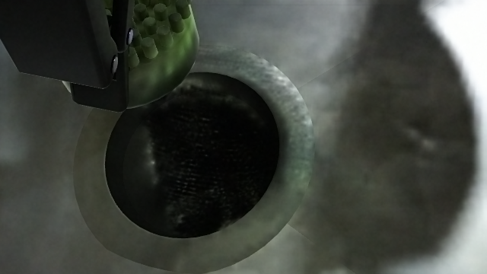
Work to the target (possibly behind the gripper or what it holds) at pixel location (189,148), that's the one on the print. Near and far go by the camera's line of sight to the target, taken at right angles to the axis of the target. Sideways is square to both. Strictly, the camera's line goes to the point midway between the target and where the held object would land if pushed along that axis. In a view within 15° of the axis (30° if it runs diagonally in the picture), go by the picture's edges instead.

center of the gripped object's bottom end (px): [132, 58]
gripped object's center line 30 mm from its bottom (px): [110, 7]
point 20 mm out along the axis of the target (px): [177, 131]
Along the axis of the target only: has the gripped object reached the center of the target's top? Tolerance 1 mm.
no
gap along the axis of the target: 31 mm
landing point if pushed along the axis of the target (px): [154, 92]
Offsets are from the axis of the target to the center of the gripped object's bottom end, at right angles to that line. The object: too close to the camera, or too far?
Too far
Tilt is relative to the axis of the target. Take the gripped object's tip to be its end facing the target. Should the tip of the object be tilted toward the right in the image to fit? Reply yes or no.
yes
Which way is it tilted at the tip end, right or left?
left
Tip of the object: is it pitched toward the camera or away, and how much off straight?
Toward, 7°
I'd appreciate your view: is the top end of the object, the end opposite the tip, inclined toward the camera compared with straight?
No
